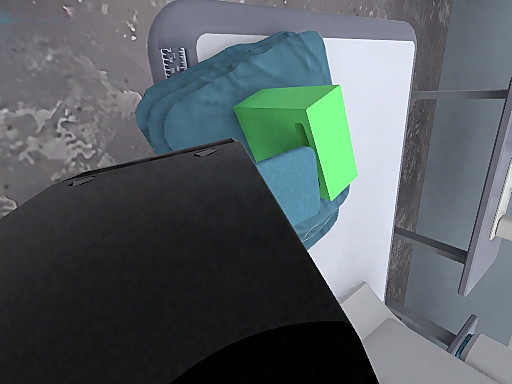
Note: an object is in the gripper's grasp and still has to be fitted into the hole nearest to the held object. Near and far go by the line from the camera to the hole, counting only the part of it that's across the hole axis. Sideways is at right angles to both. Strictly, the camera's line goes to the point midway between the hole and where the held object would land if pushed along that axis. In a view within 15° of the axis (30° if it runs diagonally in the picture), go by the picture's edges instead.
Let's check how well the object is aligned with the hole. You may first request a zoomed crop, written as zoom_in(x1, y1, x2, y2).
zoom_in(250, 100, 400, 250)
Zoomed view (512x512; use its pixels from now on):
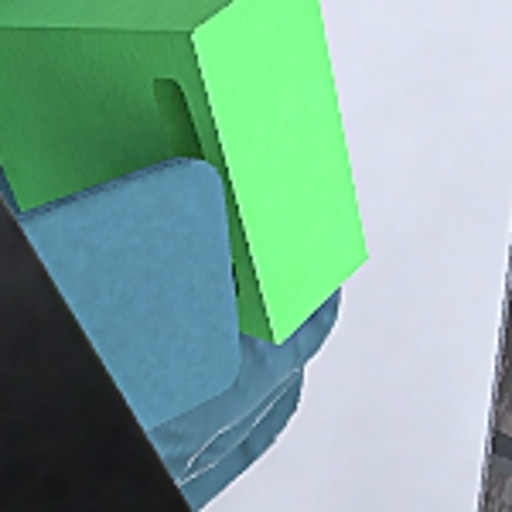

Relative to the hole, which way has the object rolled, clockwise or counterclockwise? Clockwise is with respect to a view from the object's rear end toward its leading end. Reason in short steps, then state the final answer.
Across its leading end, its midline runs from [210, 163] to [234, 367]
Matched to the hole, that would run from [214, 164] to [230, 365]
So it's rolled about 3° counterclockwise
Answer: Counterclockwise

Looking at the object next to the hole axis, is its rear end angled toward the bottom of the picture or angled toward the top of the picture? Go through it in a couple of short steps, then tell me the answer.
Leading end at [222, 270]
30 mm back along its center line: [116, 316]
If it were straight, that would be at [134, 349]
The difference has a component of 36.7 px toward the top of the picture
At about 4.62 px/mm, that's 36.7 / 4.62 = 7.9 mm
Its rear end leans asin(7.9 / 30) = 15° that way, so its leading end points toward the bottom of the picture
Answer: Up
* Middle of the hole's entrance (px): [199, 193]
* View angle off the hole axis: 55 deg
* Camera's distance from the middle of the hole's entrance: 22.4 cm
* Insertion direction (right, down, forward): [0.72, -0.59, 0.37]
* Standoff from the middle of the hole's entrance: 8.9 mm
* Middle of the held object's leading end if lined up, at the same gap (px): [174, 214]
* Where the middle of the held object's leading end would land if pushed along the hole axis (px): [247, 248]
